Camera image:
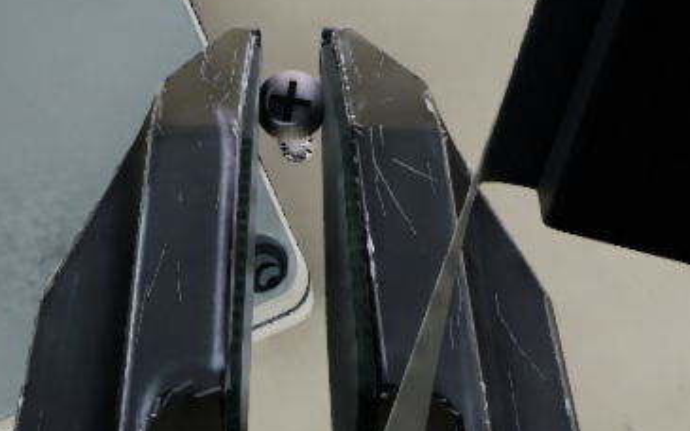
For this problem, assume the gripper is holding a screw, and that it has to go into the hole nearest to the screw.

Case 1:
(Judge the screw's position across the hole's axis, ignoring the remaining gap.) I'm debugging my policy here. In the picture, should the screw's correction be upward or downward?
Downward

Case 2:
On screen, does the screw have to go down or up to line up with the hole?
Down
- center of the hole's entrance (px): (259, 263)
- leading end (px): (297, 147)
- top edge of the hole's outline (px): (259, 234)
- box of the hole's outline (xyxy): [230, 234, 288, 292]
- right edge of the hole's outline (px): (288, 262)
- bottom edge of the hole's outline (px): (259, 292)
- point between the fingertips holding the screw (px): (290, 44)
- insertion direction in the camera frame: [0.06, 0.25, 0.97]

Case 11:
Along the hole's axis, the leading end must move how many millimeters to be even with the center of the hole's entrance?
Can't tell exactly when looking along the axis: probably 18 to 36 mm. A side view would help.
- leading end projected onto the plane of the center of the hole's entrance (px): (306, 187)
